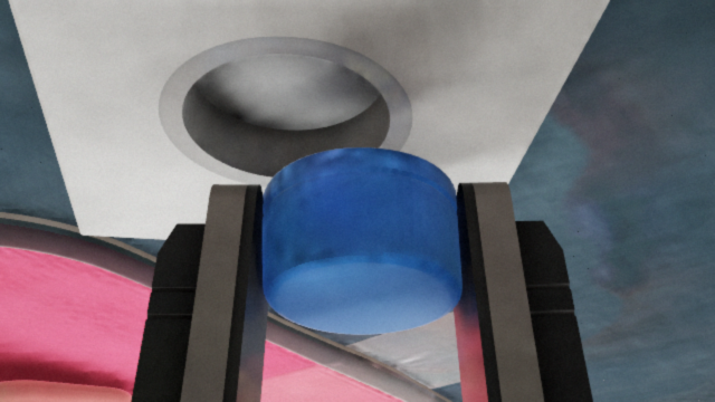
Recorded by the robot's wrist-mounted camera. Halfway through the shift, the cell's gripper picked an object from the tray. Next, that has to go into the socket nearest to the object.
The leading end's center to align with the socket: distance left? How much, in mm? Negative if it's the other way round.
+12

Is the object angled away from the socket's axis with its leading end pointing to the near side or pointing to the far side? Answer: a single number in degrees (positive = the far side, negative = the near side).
-1

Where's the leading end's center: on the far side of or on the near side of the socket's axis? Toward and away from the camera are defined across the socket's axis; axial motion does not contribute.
Far side

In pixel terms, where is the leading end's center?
(360, 199)

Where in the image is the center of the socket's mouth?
(287, 122)

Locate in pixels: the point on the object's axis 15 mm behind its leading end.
(360, 287)

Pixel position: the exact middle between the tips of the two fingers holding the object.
(360, 253)

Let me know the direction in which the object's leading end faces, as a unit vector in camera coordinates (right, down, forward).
[-0.01, -0.86, 0.51]

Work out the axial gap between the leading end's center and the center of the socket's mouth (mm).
12 mm

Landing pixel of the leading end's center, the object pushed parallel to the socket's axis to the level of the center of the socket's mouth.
(359, 133)
